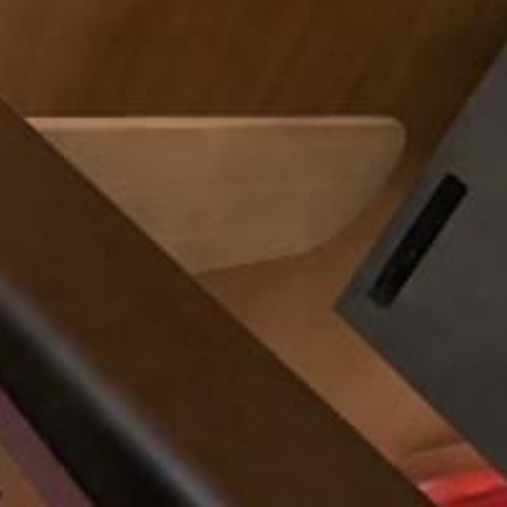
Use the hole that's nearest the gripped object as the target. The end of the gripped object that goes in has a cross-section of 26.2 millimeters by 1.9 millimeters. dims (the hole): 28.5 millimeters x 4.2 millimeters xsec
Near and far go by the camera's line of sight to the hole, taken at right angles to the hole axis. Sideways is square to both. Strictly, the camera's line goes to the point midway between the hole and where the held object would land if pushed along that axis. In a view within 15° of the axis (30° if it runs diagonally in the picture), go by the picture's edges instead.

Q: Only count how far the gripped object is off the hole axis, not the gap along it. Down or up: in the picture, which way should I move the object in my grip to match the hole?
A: down

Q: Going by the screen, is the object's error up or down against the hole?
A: The error is up on the screen.

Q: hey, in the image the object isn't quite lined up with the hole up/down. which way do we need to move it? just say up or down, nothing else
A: down

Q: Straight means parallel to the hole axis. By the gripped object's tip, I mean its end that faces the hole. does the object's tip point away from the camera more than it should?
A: yes

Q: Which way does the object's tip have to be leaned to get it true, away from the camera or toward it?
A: Toward

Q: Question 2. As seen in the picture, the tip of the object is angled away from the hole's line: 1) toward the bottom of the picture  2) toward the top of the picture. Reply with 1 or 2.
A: 1

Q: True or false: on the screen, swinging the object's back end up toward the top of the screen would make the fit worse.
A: True
